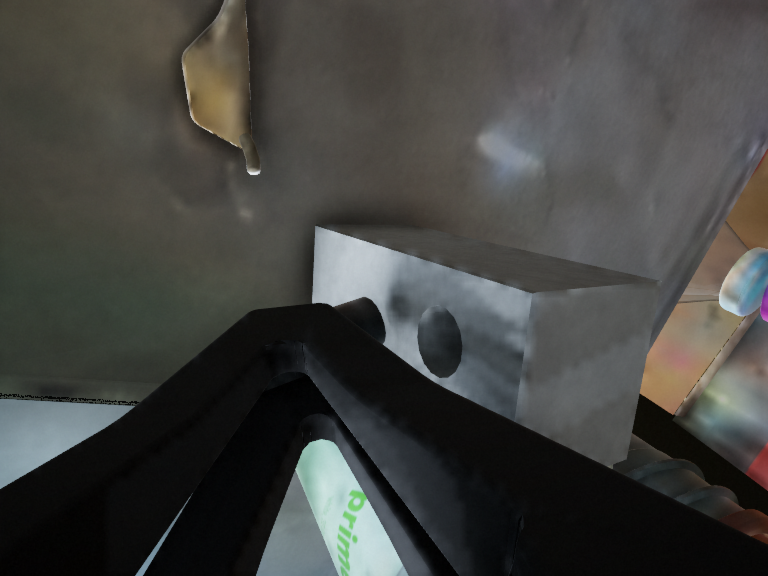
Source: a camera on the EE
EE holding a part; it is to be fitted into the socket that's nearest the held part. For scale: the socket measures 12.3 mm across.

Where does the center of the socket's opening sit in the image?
(438, 341)
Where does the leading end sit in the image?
(373, 320)
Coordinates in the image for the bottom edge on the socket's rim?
(443, 378)
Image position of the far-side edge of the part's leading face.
(363, 322)
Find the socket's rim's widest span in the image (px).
73 px
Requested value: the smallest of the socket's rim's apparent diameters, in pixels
44 px
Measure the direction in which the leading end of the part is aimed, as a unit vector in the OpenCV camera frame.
[0.86, -0.28, 0.43]
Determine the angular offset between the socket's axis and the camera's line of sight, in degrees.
53°
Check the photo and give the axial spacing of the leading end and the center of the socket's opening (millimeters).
4.9 mm
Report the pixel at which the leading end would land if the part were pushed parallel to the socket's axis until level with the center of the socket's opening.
(395, 318)
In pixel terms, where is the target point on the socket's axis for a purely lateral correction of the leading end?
(414, 344)
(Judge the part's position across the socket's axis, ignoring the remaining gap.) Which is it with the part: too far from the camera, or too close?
Too far from the camera, 12.5 mm.
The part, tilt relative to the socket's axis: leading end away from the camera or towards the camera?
Towards
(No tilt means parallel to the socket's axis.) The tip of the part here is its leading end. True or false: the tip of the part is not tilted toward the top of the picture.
False
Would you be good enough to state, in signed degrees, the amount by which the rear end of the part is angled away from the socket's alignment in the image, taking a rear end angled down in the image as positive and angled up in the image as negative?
+12°
